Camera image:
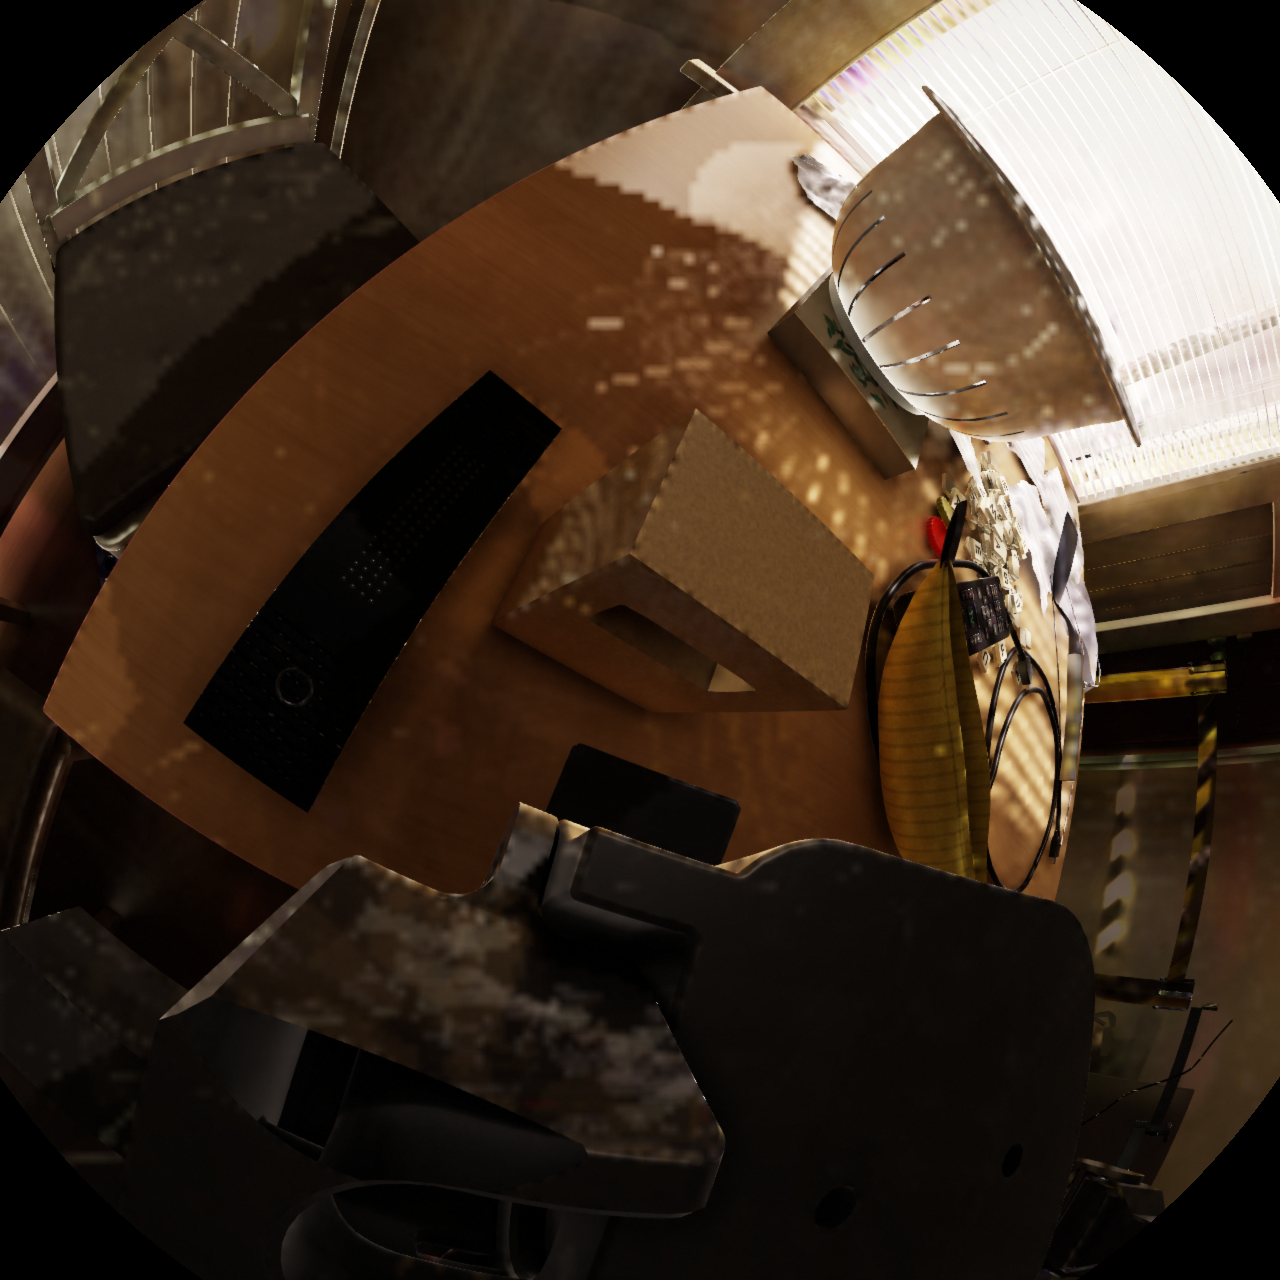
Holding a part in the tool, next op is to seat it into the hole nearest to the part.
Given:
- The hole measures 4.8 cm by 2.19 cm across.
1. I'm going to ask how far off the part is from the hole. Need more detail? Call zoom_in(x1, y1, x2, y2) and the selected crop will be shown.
zoom_in(490, 520, 870, 900)
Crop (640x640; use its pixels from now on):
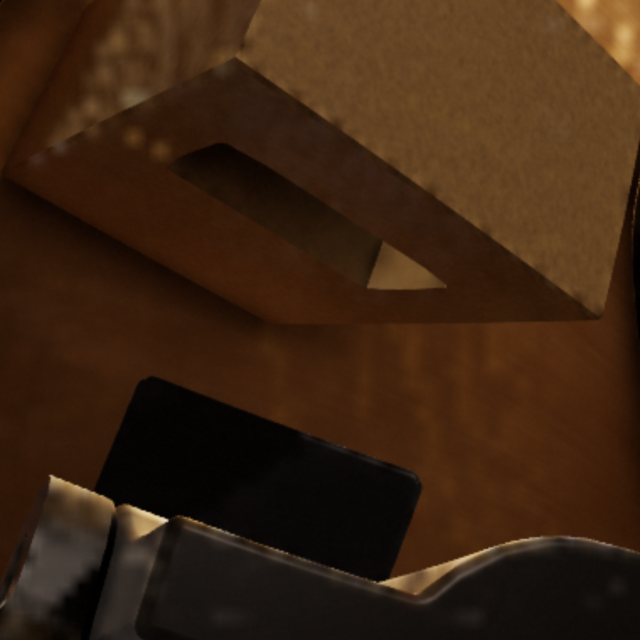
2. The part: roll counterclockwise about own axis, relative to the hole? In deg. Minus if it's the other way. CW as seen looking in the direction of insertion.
38
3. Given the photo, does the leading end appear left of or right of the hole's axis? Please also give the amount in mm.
right, 7.5 mm
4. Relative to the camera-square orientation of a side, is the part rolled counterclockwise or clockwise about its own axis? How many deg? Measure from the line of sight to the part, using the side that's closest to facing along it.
counterclockwise, 3 degrees
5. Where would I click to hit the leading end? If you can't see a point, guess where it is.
[284, 429]
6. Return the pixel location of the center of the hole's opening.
[308, 226]
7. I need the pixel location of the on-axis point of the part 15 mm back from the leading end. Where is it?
[248, 521]
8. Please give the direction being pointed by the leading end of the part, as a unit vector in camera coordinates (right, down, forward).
[0.36, -0.89, 0.29]
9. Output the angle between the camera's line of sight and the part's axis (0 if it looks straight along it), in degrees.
86 degrees
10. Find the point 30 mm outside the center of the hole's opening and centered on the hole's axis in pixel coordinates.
[242, 399]
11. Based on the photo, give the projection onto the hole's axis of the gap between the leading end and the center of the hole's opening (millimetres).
32.1 mm
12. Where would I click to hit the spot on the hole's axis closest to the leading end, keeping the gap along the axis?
[238, 412]
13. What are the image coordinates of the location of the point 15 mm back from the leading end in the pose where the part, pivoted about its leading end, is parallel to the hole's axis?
[249, 521]
